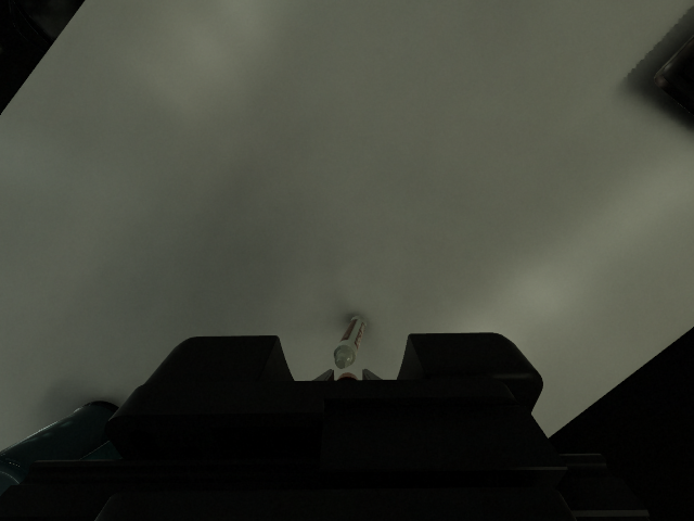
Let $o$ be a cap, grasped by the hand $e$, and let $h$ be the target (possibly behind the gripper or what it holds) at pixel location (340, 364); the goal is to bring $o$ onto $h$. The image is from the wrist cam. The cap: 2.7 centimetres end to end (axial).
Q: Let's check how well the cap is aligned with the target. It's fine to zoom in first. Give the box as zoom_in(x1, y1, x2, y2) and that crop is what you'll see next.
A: zoom_in(290, 330, 400, 440)
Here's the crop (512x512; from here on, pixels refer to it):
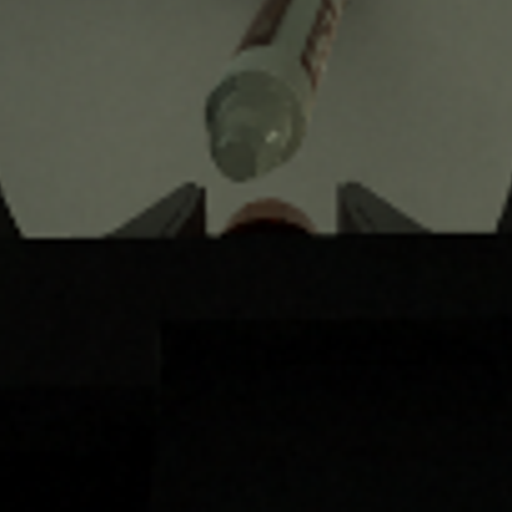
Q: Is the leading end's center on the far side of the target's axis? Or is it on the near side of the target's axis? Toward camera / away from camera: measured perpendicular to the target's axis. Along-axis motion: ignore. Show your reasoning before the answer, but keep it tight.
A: Leading end at (272, 257), target at (237, 162)
Gap along the axis ≈ 18.6 mm
Pushed straight on, it lands at (287, 192)
Its miss has a component of 12.2 px to the far side
Scale that way ≈ 6.47 px/mm
Offset = 12.2 / 6.47 = 1.9 mm
Final answer: Far side
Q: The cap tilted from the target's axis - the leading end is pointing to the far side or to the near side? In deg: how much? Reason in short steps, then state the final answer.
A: If it were straight, the cap would be seen about 29° from end-on
It's seen about 15° from end-on
Its back end leans 29 - 15 = 14° to the near side, so its leading end points to the far side
Final answer: 14 degrees to the far side
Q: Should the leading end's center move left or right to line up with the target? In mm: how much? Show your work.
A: Leading end at (272, 257), target at (237, 162)
Gap along the axis ≈ 18.6 mm
Pushed straight on, it lands at (287, 192)
Its miss has a component of 56.7 px right
Scale that way ≈ 6.63 px/mm
Offset = 56.7 / 6.63 = 8.6 mm
Final answer: 8.6 mm left
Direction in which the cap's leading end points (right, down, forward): [0.07, 0.21, 0.98]
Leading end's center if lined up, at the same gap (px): (216, 222)
